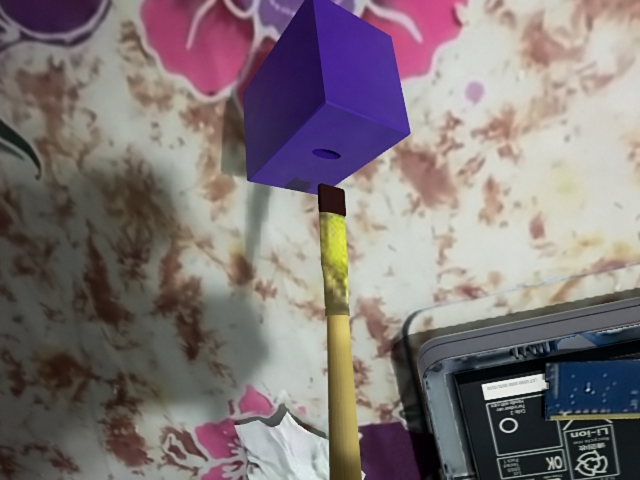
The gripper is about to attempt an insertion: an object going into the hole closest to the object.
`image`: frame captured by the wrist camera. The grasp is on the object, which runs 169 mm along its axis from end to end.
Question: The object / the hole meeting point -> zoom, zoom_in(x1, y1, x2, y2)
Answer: zoom_in(200, 130, 420, 350)
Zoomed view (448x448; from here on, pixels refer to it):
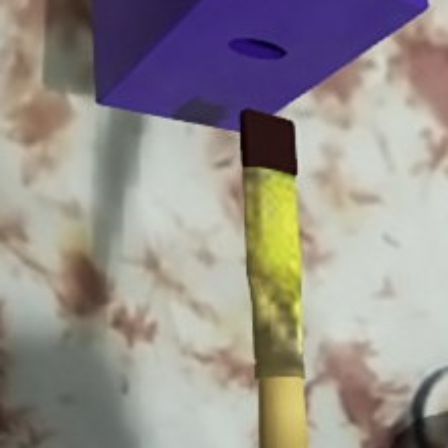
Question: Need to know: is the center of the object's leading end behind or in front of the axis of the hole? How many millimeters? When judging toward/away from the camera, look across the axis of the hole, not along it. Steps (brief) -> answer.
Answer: Leading end at [266, 115], hole at [257, 49]
Gap along the axis ≈ 12.8 mm
Pushed straight in, it lands at [258, 44]
Its miss has a component of 5.1 px toward the viewer
Scale that way ≈ 3.17 px/mm
Offset = 5.1 / 3.17 = 1.6 mm
Final answer: in front, 1.6 mm
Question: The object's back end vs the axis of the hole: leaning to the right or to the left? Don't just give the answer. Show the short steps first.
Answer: Leading end at [266, 115]
30 mm back along its center line: [276, 302]
If it were straight, that would be at [289, 302]
The difference has a component of 13.5 px to the left
At about 6.87 px/mm, that's 13.5 / 6.87 = 2.0 mm
Its back end leans asin(2.0 / 30) = 4° that way, so its leading end points to the right
Final answer: left
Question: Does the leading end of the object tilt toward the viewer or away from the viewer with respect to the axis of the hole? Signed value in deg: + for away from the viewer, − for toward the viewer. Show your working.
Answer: Leading end at [266, 115]
30 mm back along its center line: [276, 302]
If it were straight, that would be at [289, 302]
The difference has a component of 0.7 px toward the viewer
At about 1.26 px/mm, that's 0.7 / 1.26 = 0.6 mm
Its back end leans asin(0.6 / 30) = 1° that way, so its leading end points away from the viewer
Final answer: 1
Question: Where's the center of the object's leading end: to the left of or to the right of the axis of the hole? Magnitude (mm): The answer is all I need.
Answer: right, 0.2 mm
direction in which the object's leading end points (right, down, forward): [-0.04, -0.95, 0.31]
